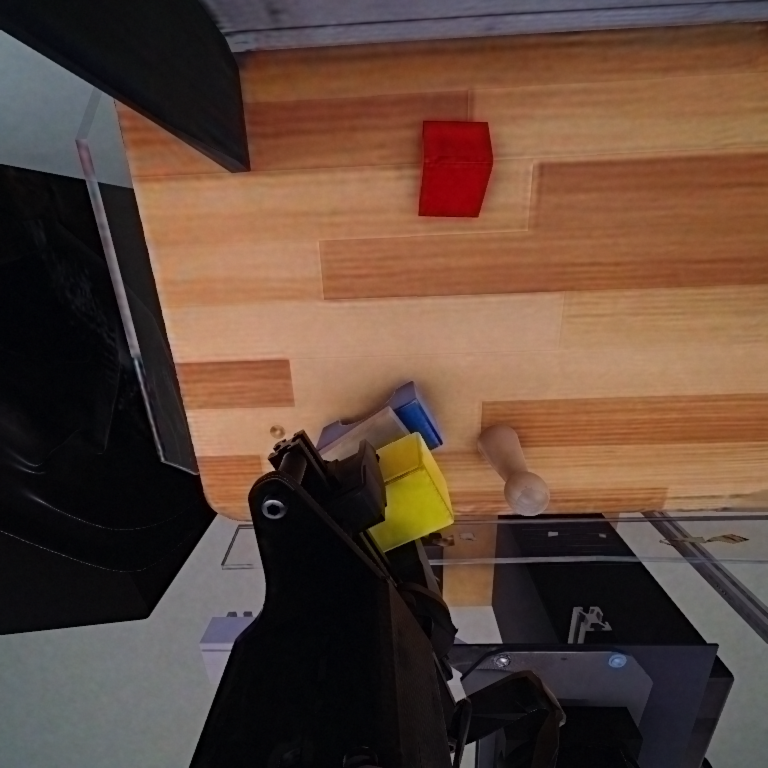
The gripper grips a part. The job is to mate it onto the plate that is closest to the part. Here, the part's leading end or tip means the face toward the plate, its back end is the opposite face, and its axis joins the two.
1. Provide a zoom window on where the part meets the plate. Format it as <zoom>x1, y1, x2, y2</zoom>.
<zoom>260, 340, 470, 550</zoom>
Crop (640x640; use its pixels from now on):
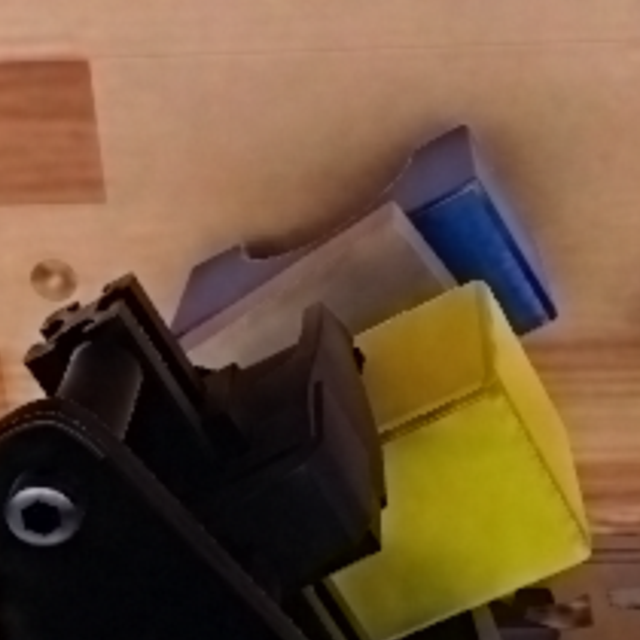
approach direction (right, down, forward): [0.02, -0.33, 0.94]

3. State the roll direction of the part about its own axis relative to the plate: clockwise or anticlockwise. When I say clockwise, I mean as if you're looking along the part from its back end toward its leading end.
clockwise

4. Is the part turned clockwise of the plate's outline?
Yes.
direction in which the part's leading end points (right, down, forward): [0.02, -0.30, 0.95]
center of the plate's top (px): (357, 392)

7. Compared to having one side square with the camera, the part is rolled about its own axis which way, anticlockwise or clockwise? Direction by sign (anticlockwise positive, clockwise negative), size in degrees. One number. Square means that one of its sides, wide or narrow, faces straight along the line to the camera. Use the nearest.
33.0

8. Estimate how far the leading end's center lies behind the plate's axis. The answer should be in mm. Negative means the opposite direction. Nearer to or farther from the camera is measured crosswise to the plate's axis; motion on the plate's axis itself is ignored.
-3.5
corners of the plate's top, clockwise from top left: (163, 368), (392, 217), (548, 417), (325, 550)

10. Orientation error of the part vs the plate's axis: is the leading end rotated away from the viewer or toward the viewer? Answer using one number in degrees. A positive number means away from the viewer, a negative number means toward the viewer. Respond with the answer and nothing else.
1.4

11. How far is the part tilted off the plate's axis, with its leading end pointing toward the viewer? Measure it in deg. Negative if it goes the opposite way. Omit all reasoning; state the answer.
-1.4
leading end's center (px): (339, 437)
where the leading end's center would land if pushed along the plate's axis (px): (344, 373)
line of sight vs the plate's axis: 32.0°
